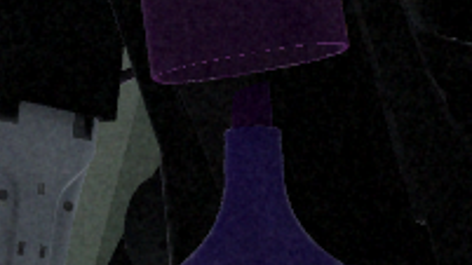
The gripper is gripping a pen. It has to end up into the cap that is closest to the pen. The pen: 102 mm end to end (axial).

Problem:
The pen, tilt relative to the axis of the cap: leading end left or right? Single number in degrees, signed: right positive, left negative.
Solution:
7

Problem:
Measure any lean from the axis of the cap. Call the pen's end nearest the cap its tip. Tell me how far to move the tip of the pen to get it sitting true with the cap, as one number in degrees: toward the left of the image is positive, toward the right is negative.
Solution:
7°

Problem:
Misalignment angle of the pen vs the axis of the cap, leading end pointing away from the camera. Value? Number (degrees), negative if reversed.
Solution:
1
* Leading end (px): [251, 81]
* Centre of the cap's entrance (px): [250, 63]
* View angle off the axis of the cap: 81°
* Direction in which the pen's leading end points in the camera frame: [-0.04, -1.00, -0.02]
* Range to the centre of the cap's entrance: 14.7 cm
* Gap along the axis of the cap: 2.1 mm
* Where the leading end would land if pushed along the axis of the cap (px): [249, 66]
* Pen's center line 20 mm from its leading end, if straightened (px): [274, 225]
